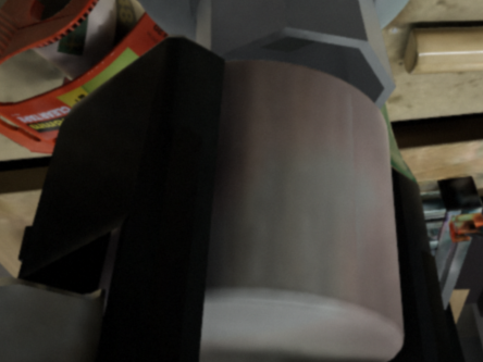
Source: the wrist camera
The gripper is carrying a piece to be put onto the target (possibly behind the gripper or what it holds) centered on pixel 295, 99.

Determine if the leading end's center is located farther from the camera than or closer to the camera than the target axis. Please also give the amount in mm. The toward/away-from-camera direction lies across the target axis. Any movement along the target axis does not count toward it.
1.5 mm farther

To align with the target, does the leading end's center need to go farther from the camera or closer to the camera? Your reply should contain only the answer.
Closer

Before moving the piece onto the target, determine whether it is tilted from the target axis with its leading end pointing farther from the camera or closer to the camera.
Closer

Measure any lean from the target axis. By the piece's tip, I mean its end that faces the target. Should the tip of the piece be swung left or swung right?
It should be swung left.

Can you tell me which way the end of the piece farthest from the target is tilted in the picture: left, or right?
Left
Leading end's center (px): [262, 136]
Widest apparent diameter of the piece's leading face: 251 px
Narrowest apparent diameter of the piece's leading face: 134 px
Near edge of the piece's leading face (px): [250, 57]
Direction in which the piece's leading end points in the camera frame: [0.04, -0.78, 0.63]
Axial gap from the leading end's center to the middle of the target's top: 4.4 mm
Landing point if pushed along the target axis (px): [260, 109]
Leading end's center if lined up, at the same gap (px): [298, 126]
